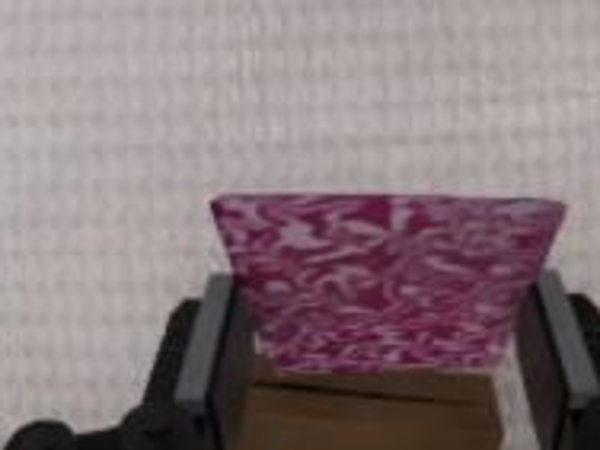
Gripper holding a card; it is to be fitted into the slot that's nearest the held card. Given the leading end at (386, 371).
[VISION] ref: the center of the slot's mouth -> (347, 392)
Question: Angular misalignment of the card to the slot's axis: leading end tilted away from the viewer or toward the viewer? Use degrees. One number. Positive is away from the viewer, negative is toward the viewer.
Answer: 29
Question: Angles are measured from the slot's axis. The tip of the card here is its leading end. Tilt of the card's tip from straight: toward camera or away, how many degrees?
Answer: Away, 29°
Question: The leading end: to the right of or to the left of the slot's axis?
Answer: right
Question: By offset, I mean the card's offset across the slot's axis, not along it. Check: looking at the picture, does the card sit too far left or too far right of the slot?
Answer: Too far right
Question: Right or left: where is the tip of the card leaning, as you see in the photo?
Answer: right
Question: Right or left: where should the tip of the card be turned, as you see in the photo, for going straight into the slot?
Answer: left
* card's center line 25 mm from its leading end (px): (386, 337)
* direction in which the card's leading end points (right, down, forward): [-0.06, 0.59, 0.81]
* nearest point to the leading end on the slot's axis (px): (352, 366)
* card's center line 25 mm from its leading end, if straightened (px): (403, 296)
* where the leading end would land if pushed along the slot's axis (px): (379, 398)
